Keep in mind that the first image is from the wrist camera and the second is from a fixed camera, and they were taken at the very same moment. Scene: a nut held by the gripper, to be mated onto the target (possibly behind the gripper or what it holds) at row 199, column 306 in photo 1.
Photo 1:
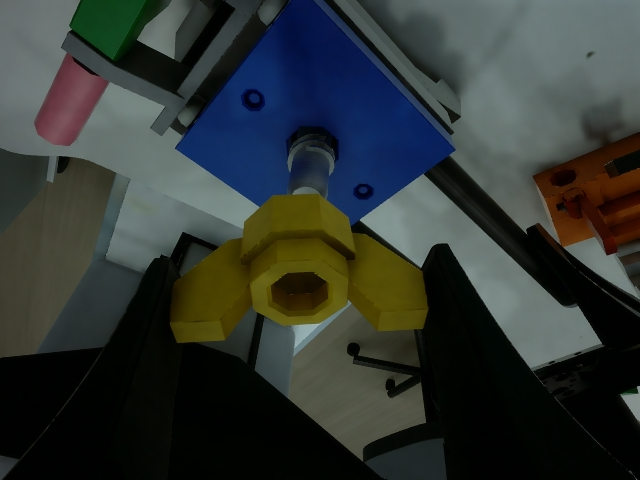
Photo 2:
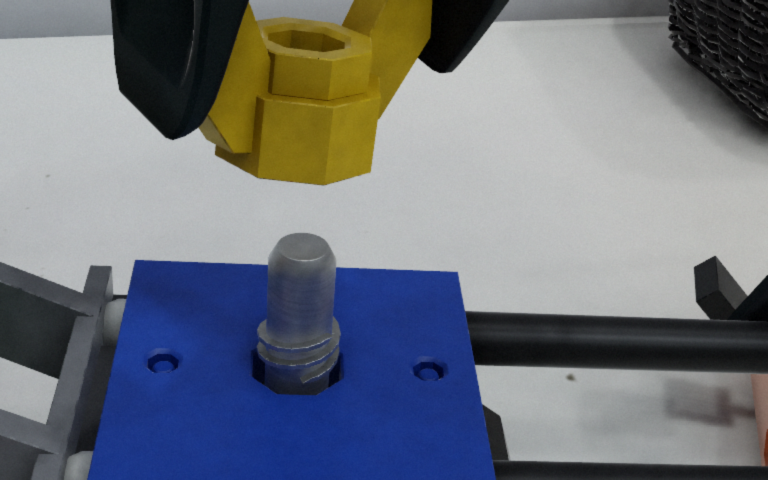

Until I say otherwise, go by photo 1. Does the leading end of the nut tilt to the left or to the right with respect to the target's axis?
Left
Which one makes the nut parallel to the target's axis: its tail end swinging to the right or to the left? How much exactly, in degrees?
Left, 7°
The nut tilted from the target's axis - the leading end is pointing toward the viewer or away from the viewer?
Away
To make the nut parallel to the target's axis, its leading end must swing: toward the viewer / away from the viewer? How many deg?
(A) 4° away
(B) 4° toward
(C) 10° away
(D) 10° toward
B
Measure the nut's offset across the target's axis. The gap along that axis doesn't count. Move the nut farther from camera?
Yes
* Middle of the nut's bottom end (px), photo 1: (297, 234)
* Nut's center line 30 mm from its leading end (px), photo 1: (300, 303)
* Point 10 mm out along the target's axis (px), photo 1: (304, 215)
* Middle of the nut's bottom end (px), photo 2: (294, 154)
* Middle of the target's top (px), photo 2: (302, 245)
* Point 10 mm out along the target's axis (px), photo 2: (304, 209)
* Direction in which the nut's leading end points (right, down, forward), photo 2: [-0.13, 0.90, 0.43]
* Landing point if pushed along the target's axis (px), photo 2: (290, 242)
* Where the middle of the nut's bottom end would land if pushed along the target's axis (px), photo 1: (303, 192)
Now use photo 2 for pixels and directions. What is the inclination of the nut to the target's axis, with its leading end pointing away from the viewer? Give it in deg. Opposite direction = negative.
-7
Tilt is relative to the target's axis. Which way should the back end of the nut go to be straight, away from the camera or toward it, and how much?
Toward the camera, 7 degrees.
